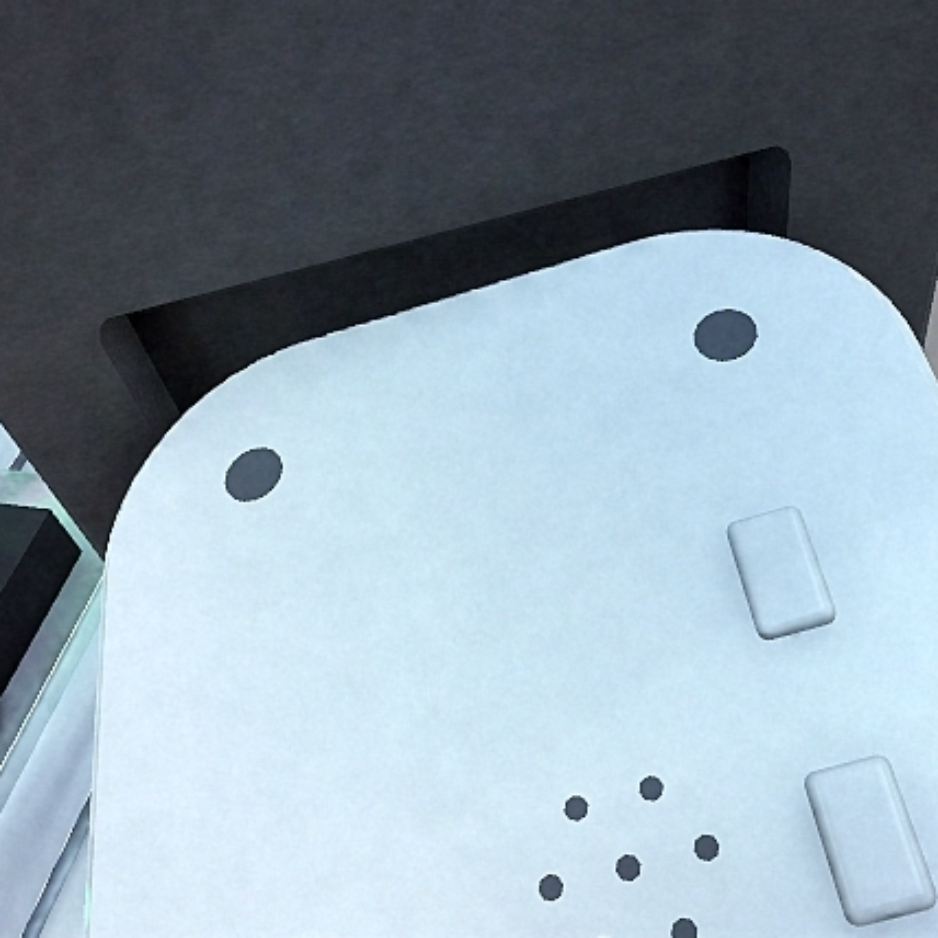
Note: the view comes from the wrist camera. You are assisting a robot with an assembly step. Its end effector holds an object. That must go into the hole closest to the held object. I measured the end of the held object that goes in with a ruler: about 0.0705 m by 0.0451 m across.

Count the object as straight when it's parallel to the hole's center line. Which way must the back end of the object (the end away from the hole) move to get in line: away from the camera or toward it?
Toward it

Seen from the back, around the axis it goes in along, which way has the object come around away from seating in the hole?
Counterclockwise

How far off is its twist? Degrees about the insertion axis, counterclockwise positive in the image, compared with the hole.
+9

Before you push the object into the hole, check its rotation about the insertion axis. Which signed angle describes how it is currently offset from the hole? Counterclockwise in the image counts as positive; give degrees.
+9°

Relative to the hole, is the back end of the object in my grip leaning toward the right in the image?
No

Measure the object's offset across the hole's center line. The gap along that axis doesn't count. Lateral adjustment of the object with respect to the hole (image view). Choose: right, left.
Left

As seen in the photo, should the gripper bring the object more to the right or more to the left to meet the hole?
It should bring it more to the left.

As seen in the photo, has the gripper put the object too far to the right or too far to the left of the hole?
It has put it too far to the right.
